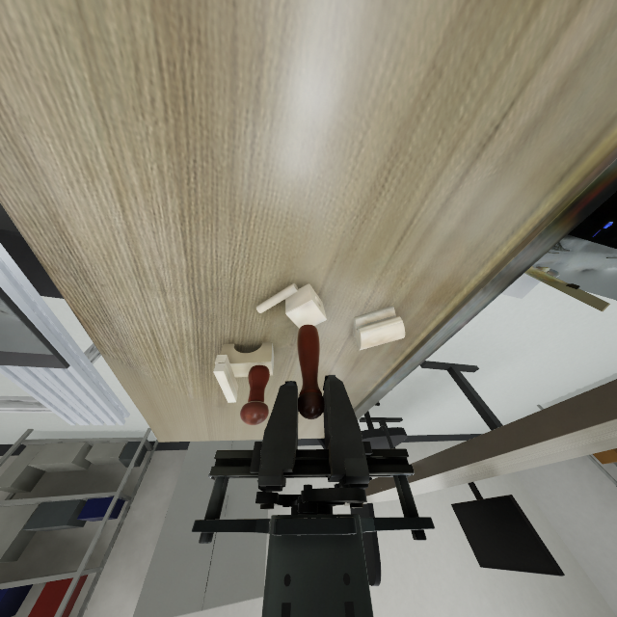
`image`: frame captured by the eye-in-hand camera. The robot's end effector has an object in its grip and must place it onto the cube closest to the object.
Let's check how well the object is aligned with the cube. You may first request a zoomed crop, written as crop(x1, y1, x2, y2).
crop(240, 280, 380, 420)
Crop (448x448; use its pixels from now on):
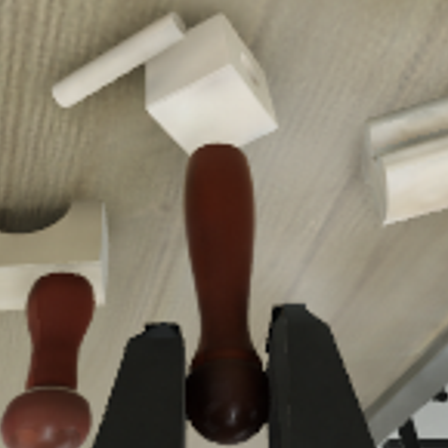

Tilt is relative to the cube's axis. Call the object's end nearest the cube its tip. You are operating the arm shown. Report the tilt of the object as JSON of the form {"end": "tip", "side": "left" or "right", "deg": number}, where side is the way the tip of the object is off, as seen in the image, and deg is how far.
{"end": "tip", "side": "right", "deg": 3.5}

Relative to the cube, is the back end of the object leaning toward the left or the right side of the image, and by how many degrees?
Toward the left side, 3.5 degrees
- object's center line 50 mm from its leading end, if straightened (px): [238, 330]
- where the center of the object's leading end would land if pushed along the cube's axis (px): [213, 128]
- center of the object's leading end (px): [217, 162]

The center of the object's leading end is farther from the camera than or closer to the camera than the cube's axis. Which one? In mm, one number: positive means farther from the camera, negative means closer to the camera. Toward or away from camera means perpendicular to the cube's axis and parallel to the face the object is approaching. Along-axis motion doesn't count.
+3
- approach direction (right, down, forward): [-0.09, -0.64, 0.76]

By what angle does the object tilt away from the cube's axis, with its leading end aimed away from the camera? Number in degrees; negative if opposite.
-0.8
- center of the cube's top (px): [214, 120]
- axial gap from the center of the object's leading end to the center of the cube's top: 14 mm
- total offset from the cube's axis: 3 mm
